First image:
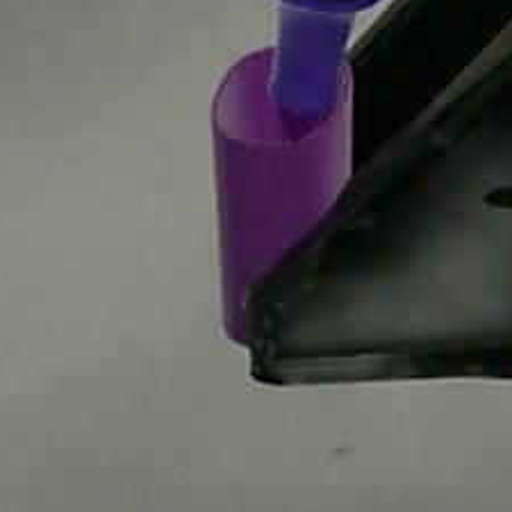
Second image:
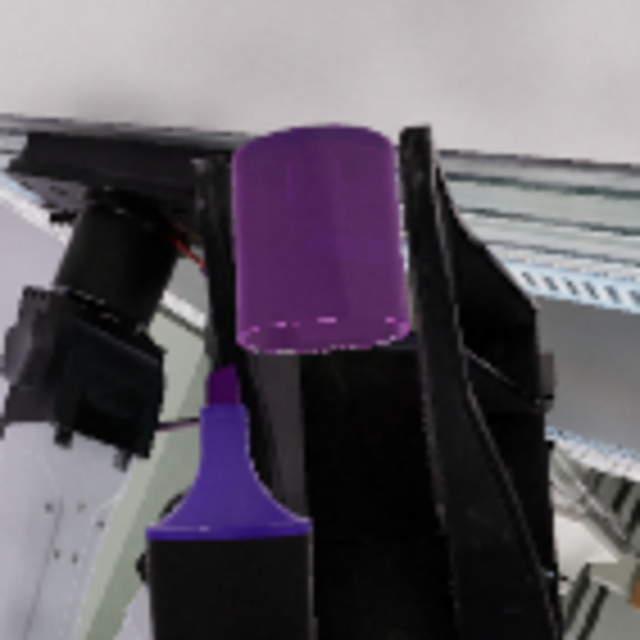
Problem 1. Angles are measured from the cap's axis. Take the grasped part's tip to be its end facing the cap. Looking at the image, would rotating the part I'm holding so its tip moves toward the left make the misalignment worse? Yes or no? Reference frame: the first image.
Yes
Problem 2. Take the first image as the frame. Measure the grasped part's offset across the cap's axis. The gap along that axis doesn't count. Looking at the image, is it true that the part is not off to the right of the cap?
No
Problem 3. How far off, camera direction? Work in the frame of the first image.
17.3 mm too close to the camera.
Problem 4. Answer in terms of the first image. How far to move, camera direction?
17.3 mm away from the camera.
